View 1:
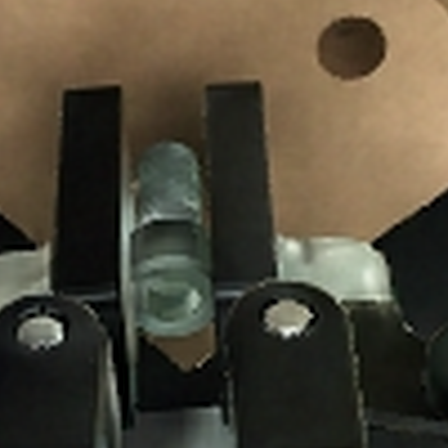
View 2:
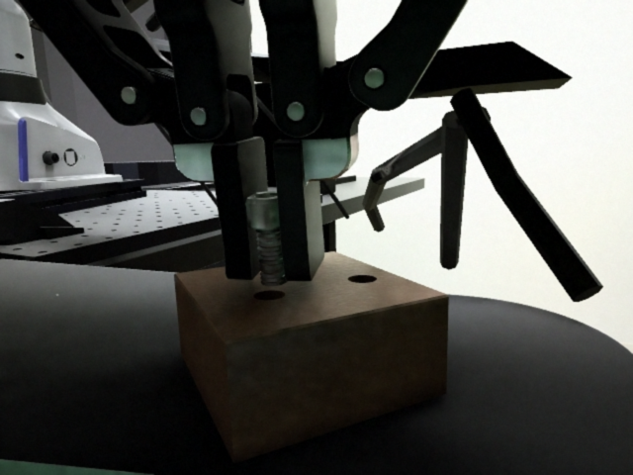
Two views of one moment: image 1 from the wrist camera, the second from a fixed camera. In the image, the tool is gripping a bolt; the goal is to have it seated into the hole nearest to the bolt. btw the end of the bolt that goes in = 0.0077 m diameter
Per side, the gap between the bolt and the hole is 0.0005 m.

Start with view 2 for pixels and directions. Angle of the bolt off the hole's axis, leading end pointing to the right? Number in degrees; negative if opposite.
2.2
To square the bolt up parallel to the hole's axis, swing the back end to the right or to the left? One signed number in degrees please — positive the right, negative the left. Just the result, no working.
2.2
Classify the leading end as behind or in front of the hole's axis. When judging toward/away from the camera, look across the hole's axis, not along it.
behind
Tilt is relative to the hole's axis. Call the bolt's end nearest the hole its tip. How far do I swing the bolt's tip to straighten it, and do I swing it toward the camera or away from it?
6.0°, toward the camera
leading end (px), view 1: x=167, y=166
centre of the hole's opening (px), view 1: x=169, y=187
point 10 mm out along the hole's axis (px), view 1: x=170, y=231
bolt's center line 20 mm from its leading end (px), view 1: x=171, y=273
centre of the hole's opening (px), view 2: x=269, y=295
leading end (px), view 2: x=274, y=280
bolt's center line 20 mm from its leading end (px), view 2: x=268, y=212
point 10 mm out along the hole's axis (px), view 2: x=267, y=259
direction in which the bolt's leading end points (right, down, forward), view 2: [0.06, 0.95, 0.29]
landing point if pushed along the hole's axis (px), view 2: x=274, y=289
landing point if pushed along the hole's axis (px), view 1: x=167, y=155
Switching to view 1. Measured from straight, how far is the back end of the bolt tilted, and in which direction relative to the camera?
6.4°, away from the camera
